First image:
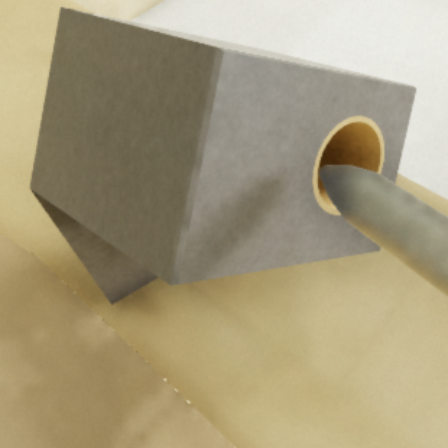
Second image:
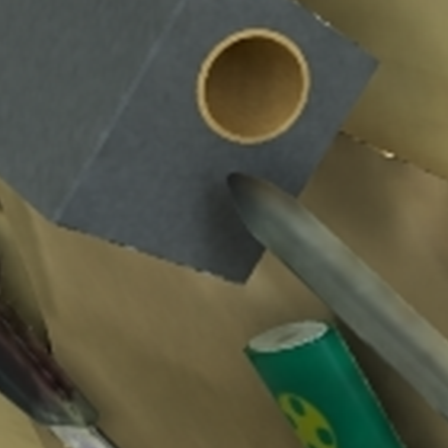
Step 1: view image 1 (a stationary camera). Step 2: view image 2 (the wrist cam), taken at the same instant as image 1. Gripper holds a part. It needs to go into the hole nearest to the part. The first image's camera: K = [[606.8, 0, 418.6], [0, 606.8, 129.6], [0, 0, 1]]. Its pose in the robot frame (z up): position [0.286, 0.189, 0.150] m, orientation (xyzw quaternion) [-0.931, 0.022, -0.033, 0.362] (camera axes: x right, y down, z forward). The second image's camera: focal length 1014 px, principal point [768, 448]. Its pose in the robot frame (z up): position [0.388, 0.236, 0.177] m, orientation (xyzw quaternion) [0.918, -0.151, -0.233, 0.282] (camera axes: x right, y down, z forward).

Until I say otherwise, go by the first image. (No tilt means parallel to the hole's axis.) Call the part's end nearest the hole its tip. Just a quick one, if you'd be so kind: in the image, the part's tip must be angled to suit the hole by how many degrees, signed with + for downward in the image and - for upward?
+9°
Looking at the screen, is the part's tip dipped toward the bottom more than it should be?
No
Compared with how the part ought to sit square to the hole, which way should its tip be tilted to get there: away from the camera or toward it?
Toward it
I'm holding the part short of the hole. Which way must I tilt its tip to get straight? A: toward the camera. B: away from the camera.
A
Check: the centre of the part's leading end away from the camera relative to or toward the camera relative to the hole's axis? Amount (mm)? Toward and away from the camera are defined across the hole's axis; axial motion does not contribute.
Toward, 9.7 mm
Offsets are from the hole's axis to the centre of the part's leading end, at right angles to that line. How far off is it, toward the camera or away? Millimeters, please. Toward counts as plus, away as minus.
+9.7 mm
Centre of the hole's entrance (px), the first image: [350, 165]
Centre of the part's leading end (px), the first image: [324, 171]
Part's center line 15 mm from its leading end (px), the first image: [411, 229]
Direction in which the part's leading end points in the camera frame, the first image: [-0.68, -0.35, 0.65]
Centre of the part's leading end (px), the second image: [232, 176]
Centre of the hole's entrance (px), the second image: [255, 87]
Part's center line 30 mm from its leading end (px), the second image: [406, 342]
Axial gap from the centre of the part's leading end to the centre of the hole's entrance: 4.7 mm
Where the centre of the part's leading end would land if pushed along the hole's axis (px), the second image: [208, 157]
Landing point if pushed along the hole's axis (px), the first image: [297, 160]
